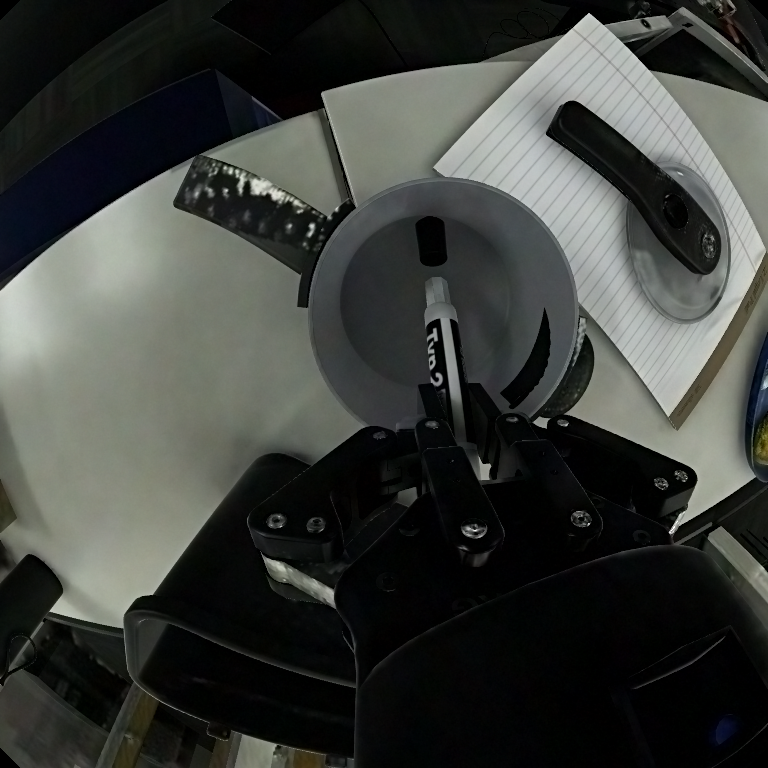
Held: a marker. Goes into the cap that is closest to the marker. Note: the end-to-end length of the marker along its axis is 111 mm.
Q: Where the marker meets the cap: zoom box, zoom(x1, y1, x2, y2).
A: zoom(370, 220, 510, 360)
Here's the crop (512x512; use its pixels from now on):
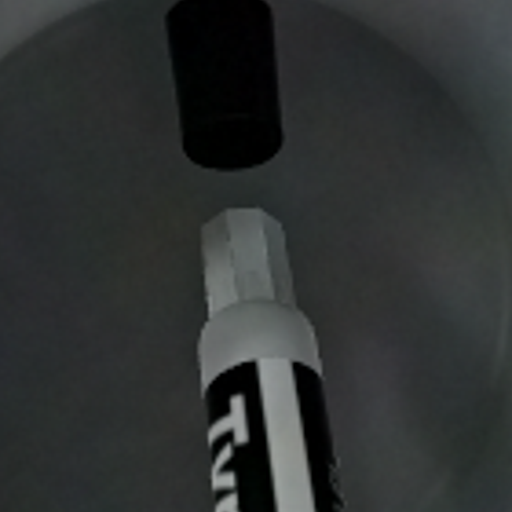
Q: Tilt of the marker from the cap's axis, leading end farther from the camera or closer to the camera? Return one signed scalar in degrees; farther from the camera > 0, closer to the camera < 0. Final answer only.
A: 13
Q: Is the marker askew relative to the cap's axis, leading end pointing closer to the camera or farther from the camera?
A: Farther
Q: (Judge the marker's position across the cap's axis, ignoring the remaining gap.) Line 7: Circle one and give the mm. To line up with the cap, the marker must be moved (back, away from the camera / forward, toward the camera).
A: Forward, toward the camera, 3.7 mm
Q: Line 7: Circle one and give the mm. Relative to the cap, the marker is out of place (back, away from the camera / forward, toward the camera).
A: Back, away from the camera, 3.7 mm
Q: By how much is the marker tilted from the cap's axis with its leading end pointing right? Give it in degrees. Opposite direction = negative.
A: -2
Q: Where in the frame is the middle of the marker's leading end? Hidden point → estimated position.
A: (240, 236)
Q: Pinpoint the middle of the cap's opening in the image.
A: (233, 144)
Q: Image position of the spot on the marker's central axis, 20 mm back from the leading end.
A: (256, 337)
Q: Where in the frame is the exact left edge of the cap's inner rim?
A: (190, 148)
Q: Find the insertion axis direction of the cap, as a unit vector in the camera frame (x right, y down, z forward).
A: [-0.03, -0.97, 0.26]
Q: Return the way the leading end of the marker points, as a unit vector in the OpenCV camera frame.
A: [-0.03, -0.88, 0.46]
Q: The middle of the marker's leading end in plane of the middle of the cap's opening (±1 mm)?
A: No
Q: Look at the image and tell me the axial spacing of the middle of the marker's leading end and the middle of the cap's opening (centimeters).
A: 1.46
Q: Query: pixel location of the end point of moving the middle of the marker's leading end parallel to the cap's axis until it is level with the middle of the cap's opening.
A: (232, 157)
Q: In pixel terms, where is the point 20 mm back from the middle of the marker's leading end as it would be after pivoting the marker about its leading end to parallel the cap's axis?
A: (251, 353)
